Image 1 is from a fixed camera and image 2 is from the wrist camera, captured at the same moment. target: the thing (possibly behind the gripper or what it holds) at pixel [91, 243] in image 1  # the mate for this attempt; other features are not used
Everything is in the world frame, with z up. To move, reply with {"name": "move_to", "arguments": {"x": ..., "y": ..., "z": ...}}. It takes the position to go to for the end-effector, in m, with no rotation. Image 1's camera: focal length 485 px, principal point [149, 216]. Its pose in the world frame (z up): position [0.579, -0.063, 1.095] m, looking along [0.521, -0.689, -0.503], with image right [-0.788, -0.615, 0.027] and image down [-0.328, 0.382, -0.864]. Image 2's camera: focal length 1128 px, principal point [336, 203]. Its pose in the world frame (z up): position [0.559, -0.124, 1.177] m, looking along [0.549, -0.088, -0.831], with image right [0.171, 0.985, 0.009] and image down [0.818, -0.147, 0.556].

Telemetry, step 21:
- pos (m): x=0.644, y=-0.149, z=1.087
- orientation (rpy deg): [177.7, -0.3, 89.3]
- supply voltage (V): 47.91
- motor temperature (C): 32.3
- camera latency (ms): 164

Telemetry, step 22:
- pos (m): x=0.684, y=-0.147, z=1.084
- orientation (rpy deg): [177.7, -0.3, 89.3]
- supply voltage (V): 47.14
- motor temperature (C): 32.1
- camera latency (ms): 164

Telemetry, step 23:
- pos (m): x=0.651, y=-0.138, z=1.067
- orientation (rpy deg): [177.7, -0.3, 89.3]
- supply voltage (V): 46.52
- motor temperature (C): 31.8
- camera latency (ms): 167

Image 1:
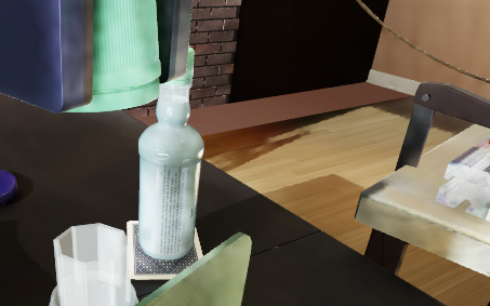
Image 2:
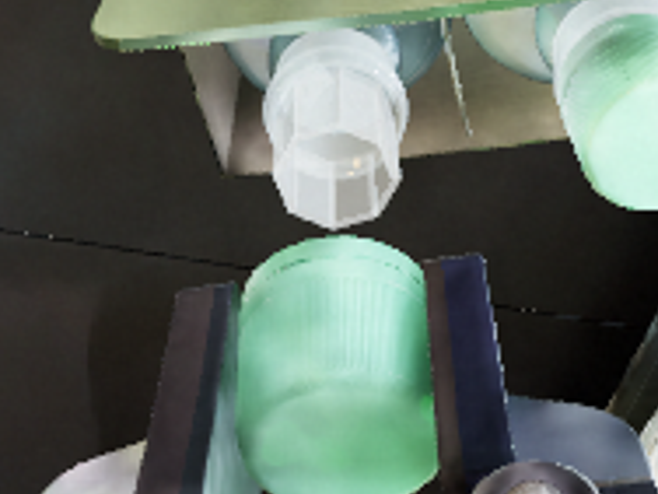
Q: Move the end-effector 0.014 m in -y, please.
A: {"name": "move_to", "arguments": {"x": 0.651, "y": -0.152, "z": 1.067}}
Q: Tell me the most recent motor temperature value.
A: 31.8 C
